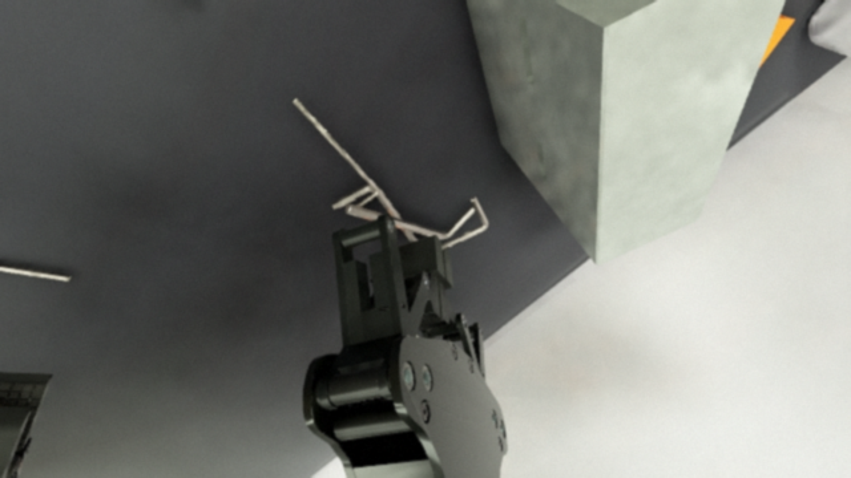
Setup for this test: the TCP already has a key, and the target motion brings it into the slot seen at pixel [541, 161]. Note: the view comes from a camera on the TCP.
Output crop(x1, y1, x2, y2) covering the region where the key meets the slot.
crop(370, 120, 580, 330)
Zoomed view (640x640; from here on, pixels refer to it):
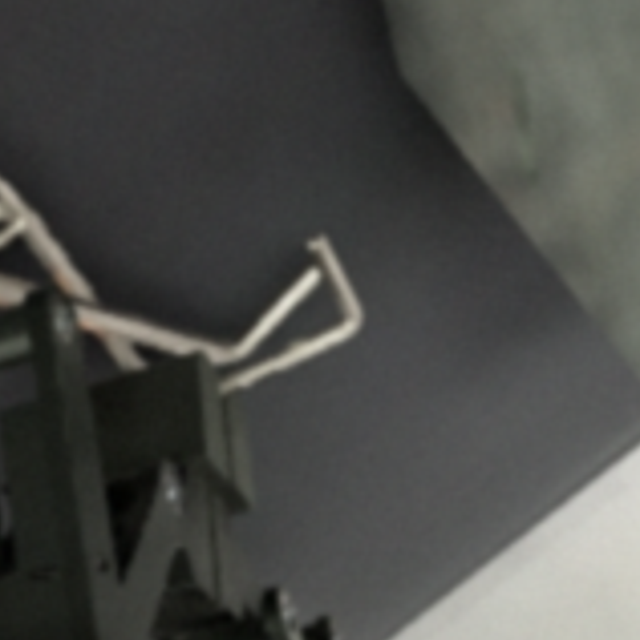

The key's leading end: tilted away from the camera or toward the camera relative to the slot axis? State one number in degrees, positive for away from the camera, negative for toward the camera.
-5.3

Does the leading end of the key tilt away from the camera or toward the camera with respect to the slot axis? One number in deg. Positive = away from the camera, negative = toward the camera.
-5.3

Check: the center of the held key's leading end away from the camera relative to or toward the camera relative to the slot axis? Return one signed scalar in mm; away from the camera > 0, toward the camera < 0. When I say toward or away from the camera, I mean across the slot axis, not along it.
12

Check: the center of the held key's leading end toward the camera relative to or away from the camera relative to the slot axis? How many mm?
Away, 12 mm

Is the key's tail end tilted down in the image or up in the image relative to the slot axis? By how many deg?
Down, 0.2°
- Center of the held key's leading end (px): (345, 279)
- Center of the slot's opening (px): (523, 125)
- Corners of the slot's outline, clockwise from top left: (505, 53), (524, 73), (539, 192), (522, 171)
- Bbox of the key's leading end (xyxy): [321, 229, 367, 323]
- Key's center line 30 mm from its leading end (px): (138, 379)
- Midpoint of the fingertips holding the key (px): (161, 377)
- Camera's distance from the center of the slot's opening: 13.1 cm
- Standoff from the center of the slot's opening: 24 mm
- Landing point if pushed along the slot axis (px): (523, 193)
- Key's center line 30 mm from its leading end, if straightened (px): (134, 380)
